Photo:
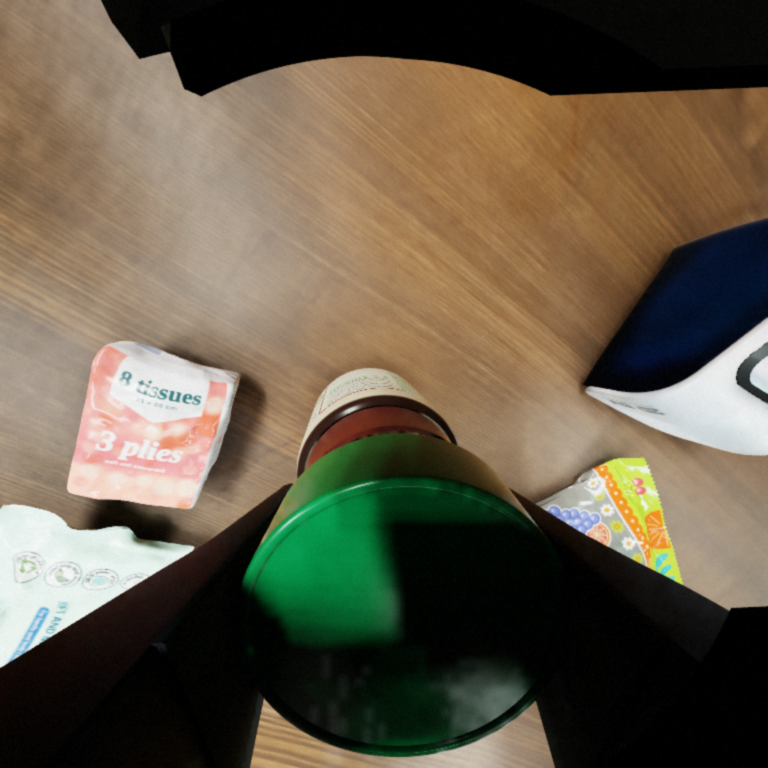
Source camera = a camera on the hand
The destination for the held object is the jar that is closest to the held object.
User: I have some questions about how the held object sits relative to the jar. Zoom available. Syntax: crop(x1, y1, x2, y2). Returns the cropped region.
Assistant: crop(200, 320, 570, 690)
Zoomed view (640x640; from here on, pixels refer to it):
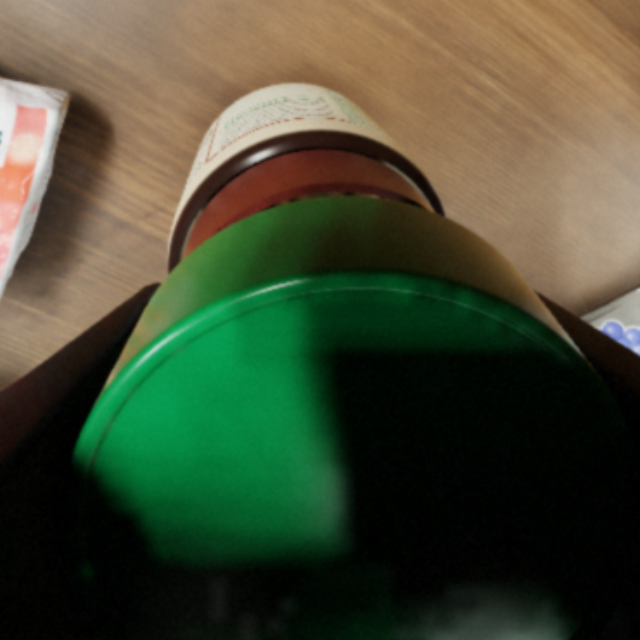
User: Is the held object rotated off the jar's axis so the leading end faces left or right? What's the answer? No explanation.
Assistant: Right
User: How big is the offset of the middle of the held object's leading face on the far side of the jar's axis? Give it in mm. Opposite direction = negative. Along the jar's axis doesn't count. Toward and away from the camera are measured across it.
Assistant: -0.4
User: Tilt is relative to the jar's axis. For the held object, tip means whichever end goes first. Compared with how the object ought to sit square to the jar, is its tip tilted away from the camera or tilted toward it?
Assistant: Away from the camera
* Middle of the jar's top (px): [329, 327]
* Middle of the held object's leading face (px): [343, 402]
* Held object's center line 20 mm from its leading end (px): [354, 537]
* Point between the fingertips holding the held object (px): [334, 312]
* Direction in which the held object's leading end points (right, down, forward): [-0.02, -0.18, 0.98]
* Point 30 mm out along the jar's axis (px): [365, 481]
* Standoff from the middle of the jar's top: 17.5 mm
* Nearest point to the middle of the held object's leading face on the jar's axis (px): [347, 403]
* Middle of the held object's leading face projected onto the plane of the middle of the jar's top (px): [325, 326]
